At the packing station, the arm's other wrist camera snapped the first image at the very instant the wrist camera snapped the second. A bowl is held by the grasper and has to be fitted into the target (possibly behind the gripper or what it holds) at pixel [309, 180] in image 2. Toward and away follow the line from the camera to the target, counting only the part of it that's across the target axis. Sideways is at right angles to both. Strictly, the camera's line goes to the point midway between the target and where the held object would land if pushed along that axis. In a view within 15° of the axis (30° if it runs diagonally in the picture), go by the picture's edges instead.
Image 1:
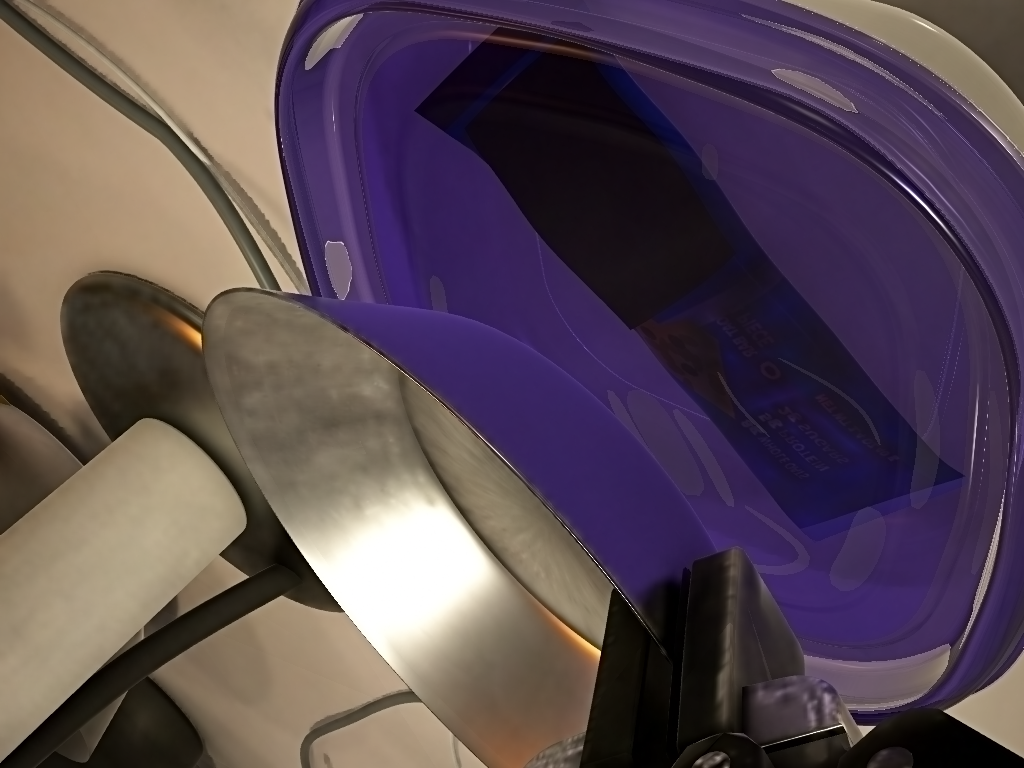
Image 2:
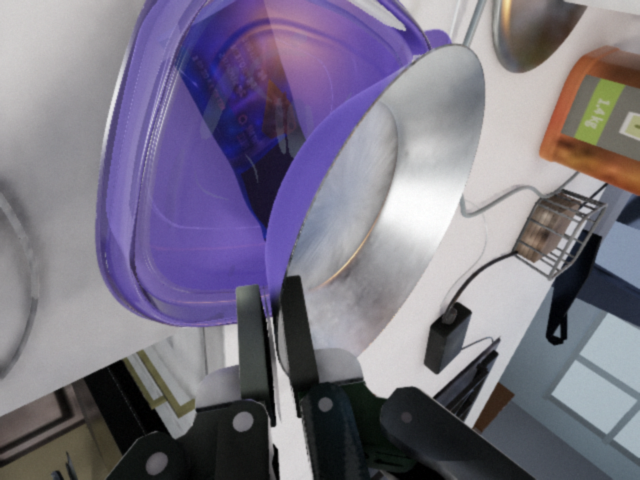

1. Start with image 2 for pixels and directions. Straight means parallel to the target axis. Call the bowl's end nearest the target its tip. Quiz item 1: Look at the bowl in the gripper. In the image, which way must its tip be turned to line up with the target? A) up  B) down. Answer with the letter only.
A
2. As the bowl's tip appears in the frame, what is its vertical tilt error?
Tip tilted down
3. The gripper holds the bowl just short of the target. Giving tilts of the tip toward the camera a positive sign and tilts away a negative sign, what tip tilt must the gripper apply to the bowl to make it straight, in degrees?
-7.6°
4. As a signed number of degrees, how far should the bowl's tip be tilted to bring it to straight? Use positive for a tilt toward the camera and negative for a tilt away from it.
-7.6°
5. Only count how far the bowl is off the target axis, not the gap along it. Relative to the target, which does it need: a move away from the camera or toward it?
away
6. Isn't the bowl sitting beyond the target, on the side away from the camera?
No
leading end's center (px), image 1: [558, 507]
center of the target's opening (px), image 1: [602, 401]
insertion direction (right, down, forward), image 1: [0.59, -0.61, 0.54]
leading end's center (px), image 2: [339, 202]
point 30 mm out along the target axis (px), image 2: [355, 210]
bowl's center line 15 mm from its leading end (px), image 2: [369, 217]
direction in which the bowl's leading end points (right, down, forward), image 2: [-0.77, -0.44, 0.46]
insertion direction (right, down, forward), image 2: [-0.66, -0.49, 0.57]
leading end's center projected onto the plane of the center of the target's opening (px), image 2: [299, 176]
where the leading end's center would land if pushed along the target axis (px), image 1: [633, 419]
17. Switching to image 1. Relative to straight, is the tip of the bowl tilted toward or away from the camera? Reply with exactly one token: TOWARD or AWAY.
TOWARD
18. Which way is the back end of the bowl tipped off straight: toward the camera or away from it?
The back end is tipped away from the camera.
